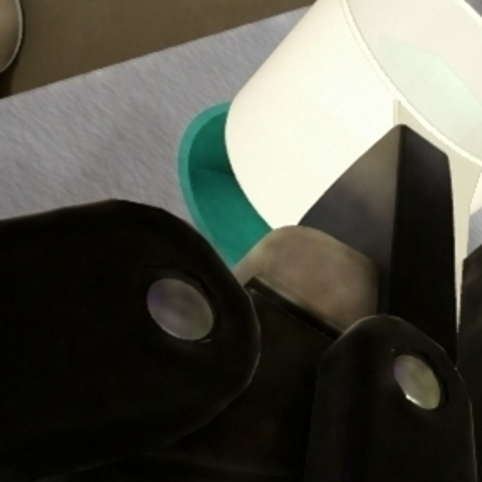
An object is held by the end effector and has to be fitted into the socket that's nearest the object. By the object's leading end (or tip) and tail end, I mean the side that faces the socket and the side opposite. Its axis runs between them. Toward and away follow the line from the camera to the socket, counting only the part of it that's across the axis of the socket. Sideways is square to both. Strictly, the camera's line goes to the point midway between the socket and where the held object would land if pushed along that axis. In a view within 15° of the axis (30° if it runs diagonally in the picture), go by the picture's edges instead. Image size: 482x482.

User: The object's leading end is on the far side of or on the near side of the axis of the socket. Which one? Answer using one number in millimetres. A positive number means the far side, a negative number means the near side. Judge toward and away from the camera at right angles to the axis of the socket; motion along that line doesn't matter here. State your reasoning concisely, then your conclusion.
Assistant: Leading end at [322, 178], socket at [298, 204]
Gap along the axis ≈ 9.7 mm
Pushed straight in, it lands at [292, 206]
Its miss has a component of 6.1 px to the near side
Scale that way ≈ 3.23 px/mm
Offset = 6.1 / 3.23 = 1.9 mm
Answer: -1.9
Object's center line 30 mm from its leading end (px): [428, 81]
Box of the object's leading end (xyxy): [221, 87, 409, 277]
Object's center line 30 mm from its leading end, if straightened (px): [426, 80]
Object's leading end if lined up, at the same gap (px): [328, 175]
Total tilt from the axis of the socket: 1°
